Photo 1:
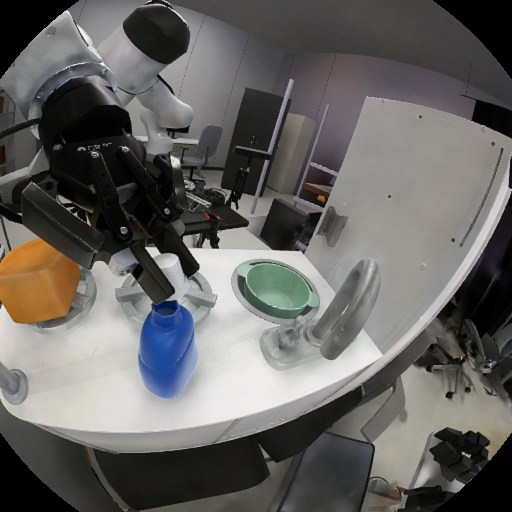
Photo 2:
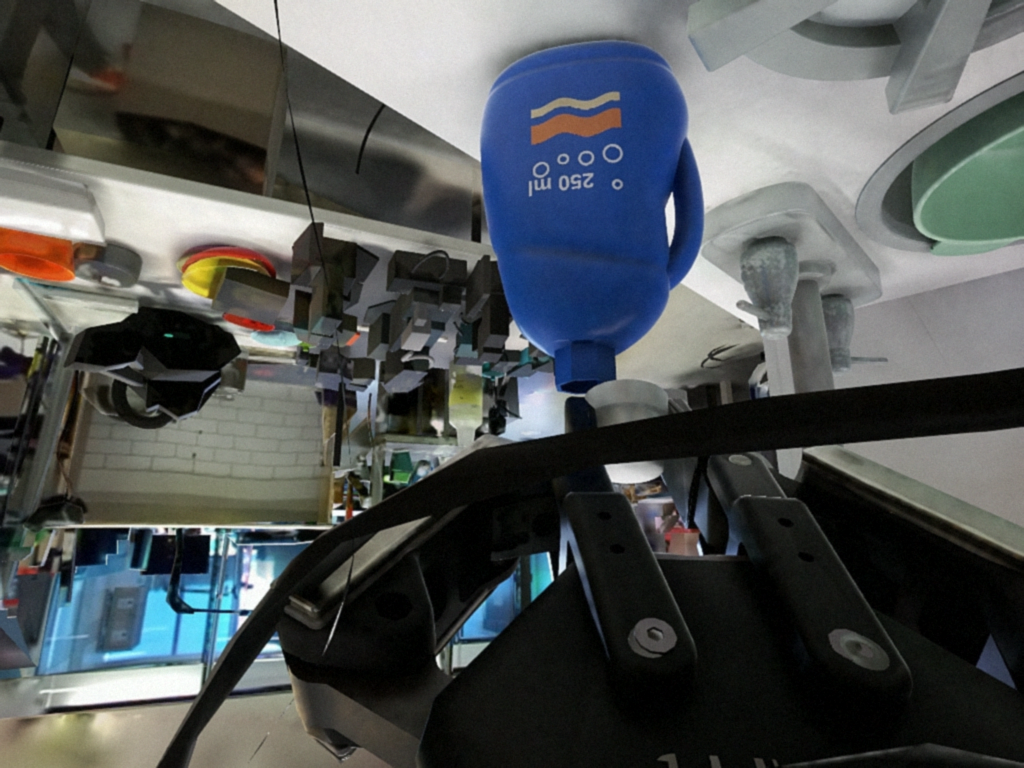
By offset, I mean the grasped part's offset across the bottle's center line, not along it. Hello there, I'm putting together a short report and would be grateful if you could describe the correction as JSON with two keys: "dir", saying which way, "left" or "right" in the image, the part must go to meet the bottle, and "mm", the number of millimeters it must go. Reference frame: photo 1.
{"dir": "left", "mm": 4.0}
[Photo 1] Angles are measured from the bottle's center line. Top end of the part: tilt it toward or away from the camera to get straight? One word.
toward
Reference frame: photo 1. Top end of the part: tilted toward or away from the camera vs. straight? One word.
away
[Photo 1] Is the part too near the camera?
No
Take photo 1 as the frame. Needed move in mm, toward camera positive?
11.2 mm
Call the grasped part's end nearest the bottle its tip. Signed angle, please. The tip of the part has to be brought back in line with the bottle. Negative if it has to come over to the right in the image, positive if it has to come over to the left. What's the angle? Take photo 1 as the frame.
13°
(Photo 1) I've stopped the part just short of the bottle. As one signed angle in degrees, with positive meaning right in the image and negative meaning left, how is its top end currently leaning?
-13°
